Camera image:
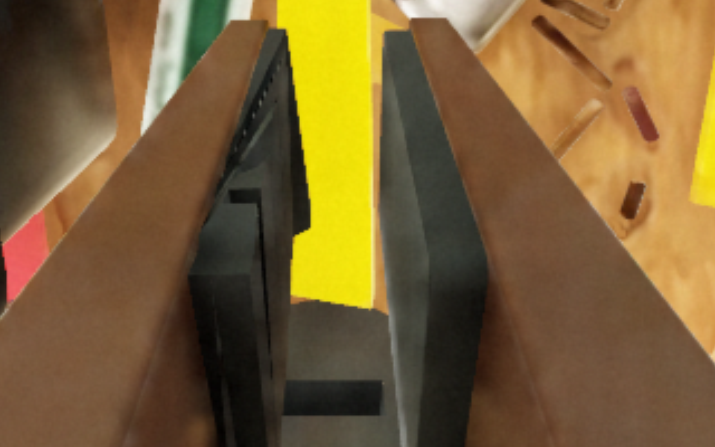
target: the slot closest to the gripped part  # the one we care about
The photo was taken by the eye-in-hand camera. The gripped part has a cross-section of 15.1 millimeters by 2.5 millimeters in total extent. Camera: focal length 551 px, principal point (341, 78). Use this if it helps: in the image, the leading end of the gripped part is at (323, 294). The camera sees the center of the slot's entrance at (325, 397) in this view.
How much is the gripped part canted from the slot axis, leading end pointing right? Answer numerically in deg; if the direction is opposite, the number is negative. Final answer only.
0
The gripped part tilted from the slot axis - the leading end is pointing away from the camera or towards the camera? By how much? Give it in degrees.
towards, 1°
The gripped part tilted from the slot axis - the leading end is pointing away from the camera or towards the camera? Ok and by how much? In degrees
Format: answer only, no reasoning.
towards, 1°
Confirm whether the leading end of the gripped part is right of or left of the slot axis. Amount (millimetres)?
0 mm
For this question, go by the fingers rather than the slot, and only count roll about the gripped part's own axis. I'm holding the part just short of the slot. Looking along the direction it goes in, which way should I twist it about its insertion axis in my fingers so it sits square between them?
Counterclockwise
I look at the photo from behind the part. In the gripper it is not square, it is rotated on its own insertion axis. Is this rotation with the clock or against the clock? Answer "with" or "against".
with
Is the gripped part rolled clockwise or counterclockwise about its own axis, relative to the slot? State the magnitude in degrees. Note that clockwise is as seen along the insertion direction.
clockwise, 12°
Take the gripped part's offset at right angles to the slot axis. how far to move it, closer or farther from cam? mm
closer, 4 mm
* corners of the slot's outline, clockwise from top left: (269, 380), (382, 380), (385, 415), (265, 415)
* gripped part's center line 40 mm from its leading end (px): (325, 48)
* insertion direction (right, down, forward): [-0.02, 0.90, 0.44]
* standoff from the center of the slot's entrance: 18 mm
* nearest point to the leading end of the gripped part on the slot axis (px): (326, 317)
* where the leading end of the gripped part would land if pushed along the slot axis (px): (323, 372)
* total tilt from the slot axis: 1°
